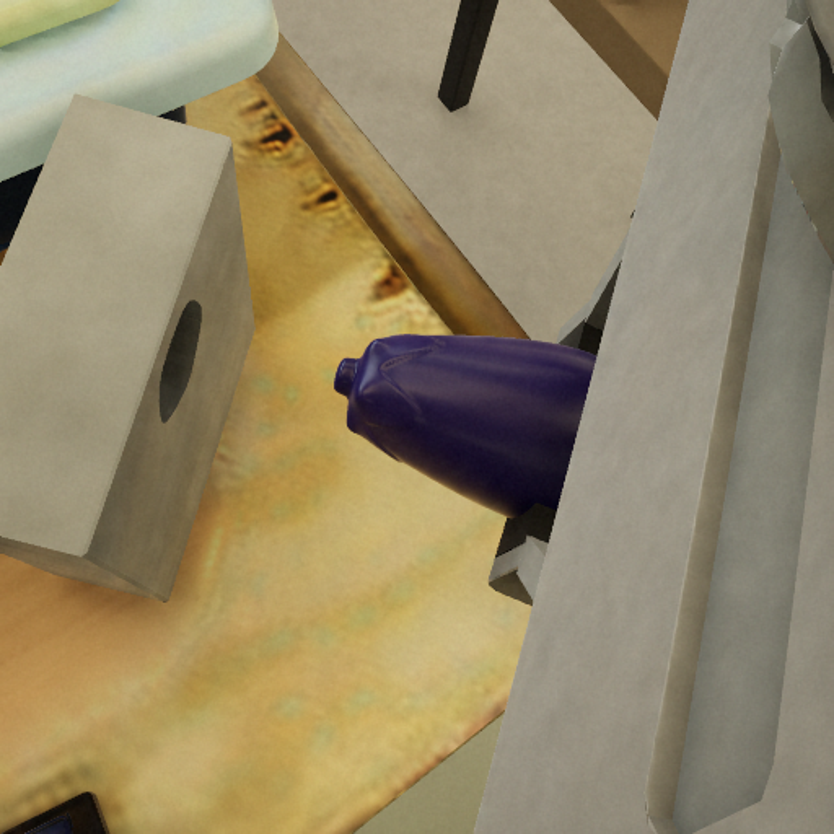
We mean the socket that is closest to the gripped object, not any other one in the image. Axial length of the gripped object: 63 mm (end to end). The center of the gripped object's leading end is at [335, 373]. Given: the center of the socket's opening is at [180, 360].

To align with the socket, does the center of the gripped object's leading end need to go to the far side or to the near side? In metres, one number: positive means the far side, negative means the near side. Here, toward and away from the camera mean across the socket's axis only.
0.011

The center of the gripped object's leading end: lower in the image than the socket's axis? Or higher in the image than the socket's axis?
Higher

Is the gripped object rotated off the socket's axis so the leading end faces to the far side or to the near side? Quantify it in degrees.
Near side, 2°

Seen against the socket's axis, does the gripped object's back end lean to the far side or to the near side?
Far side

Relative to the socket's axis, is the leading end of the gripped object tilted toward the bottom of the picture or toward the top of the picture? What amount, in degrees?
Up, 1°

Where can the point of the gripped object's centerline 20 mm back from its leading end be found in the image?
[434, 401]

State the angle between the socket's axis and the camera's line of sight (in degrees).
78°

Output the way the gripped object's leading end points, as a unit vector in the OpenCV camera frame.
[-0.96, -0.27, -0.10]

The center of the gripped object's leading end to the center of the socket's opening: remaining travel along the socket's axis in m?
0.031 m

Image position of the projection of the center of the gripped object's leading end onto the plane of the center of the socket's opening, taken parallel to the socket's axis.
[175, 330]

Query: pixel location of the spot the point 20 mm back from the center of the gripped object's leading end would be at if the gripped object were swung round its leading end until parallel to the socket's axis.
[435, 399]
